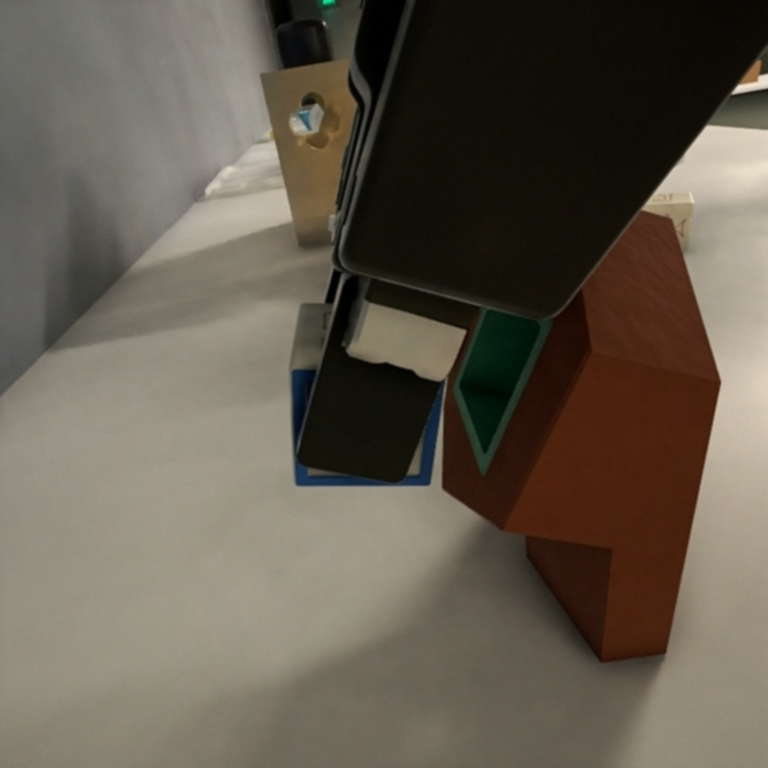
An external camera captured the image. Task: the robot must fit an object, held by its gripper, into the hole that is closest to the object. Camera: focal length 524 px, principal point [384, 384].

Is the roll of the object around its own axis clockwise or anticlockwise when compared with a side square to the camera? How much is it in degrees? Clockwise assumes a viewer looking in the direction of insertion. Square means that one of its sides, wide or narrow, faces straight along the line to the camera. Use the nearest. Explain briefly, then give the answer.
Across its leading end, its midline runs from [423, 445] to [437, 333]
Square to the camera, that would run from [429, 459] to [431, 326]
So it's rolled about 33° clockwise
Answer: 33° clockwise
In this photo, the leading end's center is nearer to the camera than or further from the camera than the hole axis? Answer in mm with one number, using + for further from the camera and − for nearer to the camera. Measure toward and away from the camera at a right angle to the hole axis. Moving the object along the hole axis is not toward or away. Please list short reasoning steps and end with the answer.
Leading end at [430, 392], hole at [492, 361]
Gap along the axis ≈ 12.0 mm
Pushed straight in, it lands at [479, 402]
Its miss has a component of 4.4 px further from the camera
Scale that way ≈ 1.58 px/mm
Offset = 4.4 / 1.58 = 2.8 mm
Answer: 2.8
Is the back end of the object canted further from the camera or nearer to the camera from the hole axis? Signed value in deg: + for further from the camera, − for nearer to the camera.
4
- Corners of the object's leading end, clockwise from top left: [427, 304], [450, 369], [432, 488], [416, 409]
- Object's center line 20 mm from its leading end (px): [342, 391]
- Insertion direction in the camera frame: [0.96, 0.20, 0.18]
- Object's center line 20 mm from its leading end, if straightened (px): [344, 375]
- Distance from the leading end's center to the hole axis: 10.3 mm
